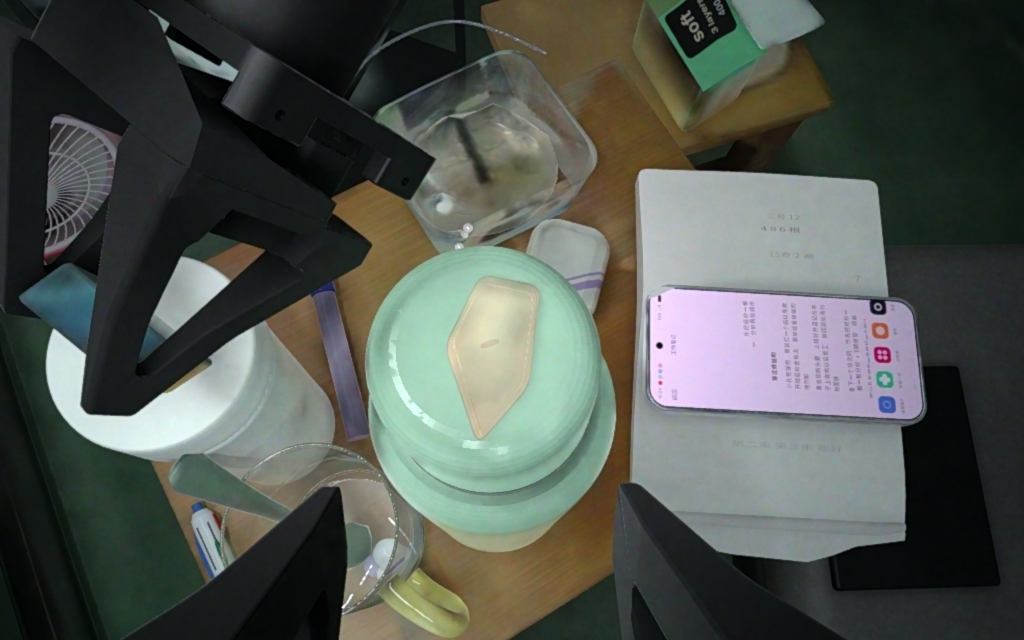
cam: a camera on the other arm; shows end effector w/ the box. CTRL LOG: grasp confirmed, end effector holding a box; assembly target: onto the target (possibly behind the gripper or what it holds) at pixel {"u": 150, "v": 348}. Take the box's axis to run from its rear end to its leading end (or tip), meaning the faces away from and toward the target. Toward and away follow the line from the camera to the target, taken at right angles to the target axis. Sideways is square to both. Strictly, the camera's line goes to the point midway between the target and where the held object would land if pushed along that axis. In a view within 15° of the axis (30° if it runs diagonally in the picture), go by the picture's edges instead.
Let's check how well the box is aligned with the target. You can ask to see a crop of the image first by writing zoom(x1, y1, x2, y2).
zoom(30, 170, 470, 610)
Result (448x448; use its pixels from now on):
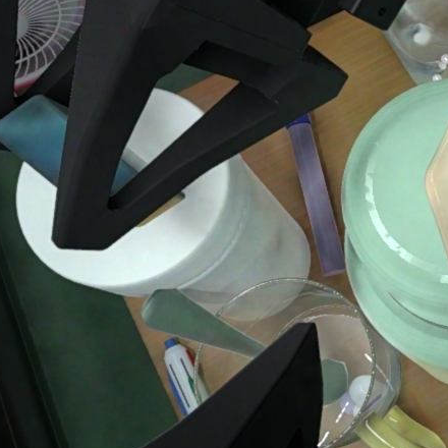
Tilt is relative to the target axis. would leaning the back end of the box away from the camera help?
no
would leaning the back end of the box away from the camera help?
no
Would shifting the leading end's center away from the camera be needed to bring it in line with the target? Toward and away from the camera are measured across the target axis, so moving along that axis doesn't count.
Yes
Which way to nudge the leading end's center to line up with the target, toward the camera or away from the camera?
Away
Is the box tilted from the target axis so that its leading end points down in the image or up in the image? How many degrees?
Up, 5 degrees
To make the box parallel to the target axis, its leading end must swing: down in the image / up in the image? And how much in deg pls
Down, 5 degrees
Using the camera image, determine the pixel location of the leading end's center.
(117, 175)
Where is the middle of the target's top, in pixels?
(122, 182)
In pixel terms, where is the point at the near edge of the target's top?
(208, 234)
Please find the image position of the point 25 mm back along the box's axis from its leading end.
(62, 152)
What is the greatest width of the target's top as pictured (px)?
220 px
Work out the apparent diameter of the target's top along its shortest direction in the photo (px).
191 px
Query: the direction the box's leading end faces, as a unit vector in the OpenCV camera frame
[0.13, 0.27, 0.95]
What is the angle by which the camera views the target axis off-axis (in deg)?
27 degrees
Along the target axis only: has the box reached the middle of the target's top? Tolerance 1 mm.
No
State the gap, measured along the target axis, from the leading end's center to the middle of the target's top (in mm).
33.3 mm
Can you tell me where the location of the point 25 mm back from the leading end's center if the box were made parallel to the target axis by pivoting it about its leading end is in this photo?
(78, 151)
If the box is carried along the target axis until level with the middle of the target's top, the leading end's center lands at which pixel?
(158, 201)
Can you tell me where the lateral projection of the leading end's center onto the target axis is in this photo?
(76, 154)
